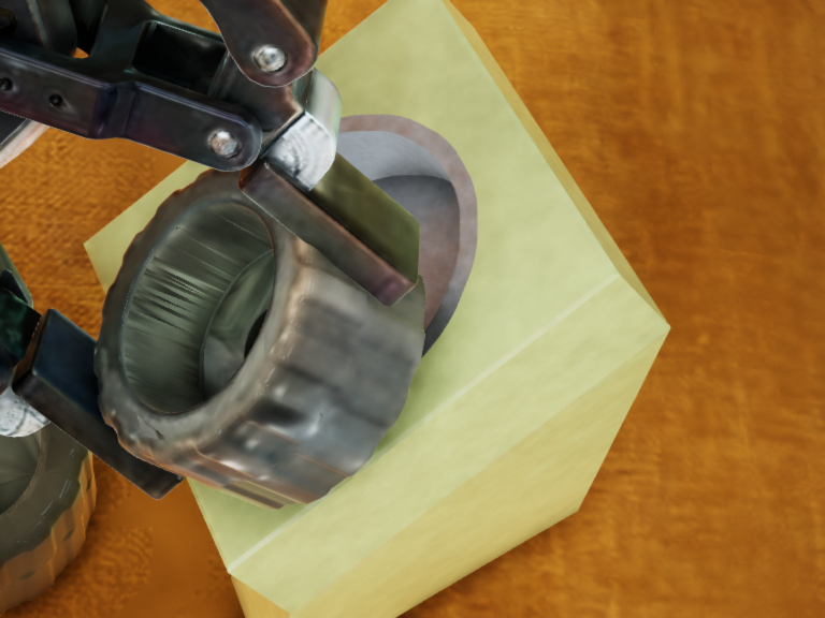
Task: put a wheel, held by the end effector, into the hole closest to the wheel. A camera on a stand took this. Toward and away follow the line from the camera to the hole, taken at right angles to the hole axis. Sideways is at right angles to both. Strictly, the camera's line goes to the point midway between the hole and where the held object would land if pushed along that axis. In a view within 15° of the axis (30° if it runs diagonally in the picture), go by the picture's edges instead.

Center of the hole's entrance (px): [320, 269]
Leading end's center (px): [312, 359]
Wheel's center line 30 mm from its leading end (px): [197, 307]
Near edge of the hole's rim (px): [413, 345]
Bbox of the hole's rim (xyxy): [188, 131, 459, 415]
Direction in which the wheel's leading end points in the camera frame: [0.68, 0.34, 0.65]
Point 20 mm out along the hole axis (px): [266, 222]
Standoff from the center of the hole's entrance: 9 mm
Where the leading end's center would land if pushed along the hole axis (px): [336, 379]

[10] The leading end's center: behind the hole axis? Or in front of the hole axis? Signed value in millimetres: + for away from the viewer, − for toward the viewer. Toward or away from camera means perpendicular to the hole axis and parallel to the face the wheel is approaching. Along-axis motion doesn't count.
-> -22

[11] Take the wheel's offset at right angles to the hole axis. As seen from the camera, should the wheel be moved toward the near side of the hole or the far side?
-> far

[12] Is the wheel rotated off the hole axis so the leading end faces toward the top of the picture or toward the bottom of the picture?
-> Up

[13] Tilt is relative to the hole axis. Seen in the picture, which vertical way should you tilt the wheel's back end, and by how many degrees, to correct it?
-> Up, 11°

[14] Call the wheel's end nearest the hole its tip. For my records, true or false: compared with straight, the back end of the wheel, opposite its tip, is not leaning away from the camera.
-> False
